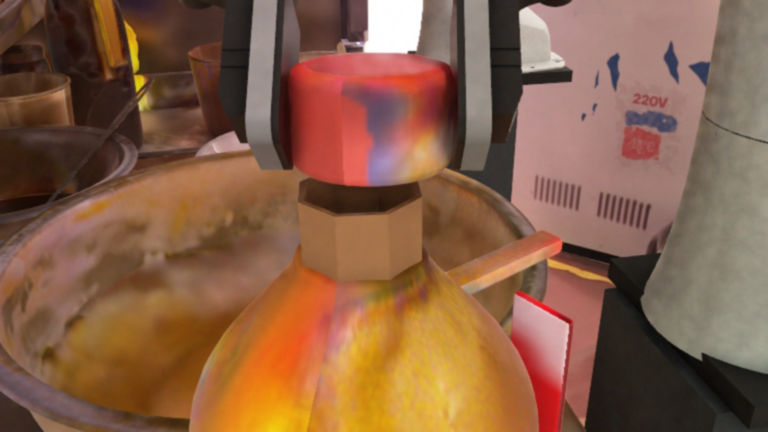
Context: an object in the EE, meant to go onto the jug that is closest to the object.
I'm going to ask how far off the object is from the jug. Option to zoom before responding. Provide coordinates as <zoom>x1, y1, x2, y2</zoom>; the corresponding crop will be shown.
<zoom>210, 0, 490, 280</zoom>
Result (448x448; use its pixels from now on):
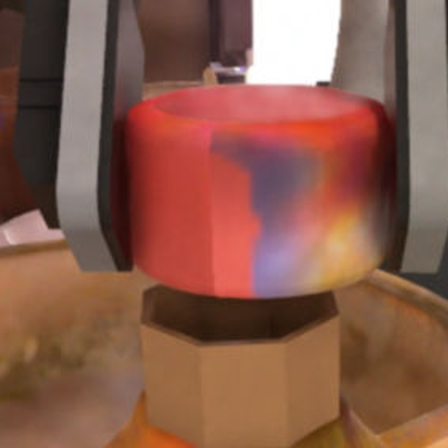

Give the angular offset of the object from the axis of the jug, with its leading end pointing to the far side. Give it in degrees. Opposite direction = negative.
-4.1

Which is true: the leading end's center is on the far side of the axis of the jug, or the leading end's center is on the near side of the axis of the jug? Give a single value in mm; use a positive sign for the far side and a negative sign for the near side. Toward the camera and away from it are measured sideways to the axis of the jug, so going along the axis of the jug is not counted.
-2

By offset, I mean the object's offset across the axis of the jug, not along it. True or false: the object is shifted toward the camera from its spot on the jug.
True

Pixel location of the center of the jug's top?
(238, 301)

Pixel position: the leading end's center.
(259, 258)

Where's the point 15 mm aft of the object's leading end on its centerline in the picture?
(257, 153)

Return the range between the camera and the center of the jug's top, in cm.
17.0 cm

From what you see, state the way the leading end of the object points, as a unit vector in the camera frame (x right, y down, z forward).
[0.01, 0.93, 0.38]

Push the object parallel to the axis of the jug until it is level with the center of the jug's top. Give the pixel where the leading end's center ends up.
(260, 308)
